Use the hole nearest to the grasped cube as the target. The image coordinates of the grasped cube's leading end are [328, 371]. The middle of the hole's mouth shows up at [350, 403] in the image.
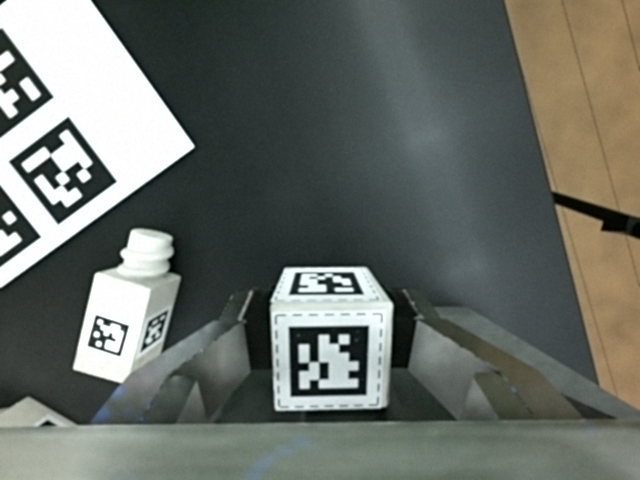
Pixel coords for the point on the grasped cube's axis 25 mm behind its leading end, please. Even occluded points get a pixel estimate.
[328, 296]
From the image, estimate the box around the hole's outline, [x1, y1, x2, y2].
[297, 372, 420, 450]
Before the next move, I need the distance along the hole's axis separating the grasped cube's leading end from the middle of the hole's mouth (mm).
11 mm
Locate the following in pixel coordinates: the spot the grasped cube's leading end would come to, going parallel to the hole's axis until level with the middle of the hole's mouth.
[328, 403]
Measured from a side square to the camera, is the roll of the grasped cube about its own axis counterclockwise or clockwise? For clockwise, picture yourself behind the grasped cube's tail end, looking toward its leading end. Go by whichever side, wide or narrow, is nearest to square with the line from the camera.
counterclockwise
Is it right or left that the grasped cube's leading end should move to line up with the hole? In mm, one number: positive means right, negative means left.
7
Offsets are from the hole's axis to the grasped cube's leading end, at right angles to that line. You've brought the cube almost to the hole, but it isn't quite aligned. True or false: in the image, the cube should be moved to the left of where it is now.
False
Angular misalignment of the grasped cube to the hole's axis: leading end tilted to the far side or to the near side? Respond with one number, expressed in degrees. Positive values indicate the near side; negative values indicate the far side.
-5
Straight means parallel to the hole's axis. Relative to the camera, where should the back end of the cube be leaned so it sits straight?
Away from the camera
